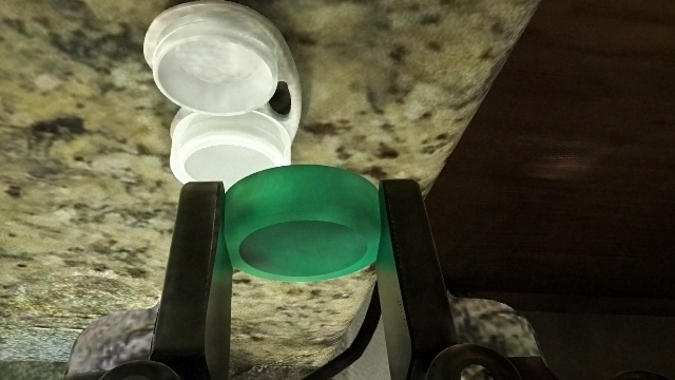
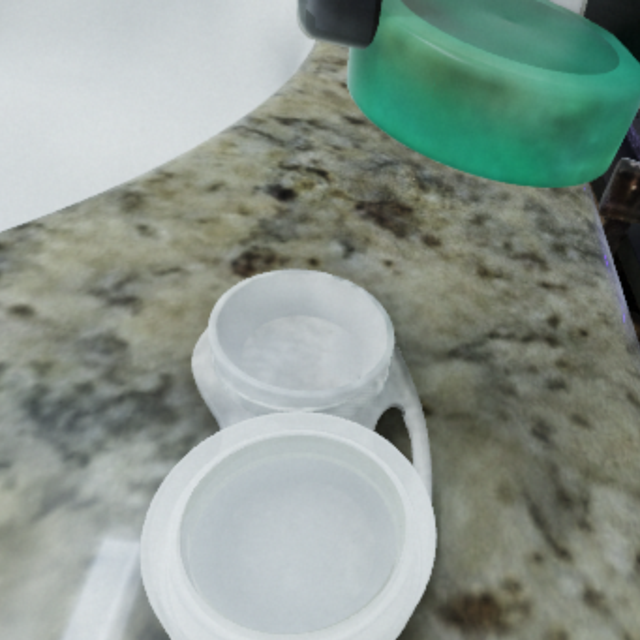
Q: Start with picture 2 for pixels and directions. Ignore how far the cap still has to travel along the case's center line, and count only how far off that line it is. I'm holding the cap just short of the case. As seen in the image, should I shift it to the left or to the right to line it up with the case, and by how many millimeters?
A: To the left, 18.1 mm
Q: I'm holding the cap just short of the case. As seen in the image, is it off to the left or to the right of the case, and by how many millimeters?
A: To the right, 18.1 mm
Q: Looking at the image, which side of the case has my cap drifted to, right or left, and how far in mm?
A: Right, 18.1 mm
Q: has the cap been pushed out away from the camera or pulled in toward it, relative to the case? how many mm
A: pushed out away from the camera, 5.0 mm
